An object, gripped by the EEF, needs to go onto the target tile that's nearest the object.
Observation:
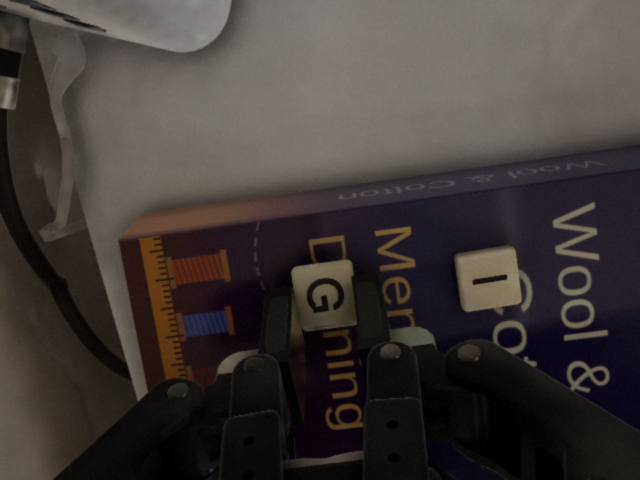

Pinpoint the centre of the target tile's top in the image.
(327, 301)
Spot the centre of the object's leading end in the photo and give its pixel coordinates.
(325, 292)
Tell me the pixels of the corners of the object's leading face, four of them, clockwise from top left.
(291, 266), (351, 258), (359, 318), (299, 326)
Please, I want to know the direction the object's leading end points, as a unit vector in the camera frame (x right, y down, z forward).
[0.04, -0.06, 1.00]
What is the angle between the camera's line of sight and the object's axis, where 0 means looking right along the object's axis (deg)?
8.7°
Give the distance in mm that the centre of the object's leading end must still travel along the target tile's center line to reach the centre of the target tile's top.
Can't tell exactly when looking along the axis: probably 0 to 10 mm. A look from the side would help.
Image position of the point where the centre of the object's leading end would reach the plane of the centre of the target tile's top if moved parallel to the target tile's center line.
(326, 288)
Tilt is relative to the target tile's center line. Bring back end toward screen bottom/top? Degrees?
Toward screen bottom, 5.6°
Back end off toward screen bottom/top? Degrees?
Toward screen top, 5.6°
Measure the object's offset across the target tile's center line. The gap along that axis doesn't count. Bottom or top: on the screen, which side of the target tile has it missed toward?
top
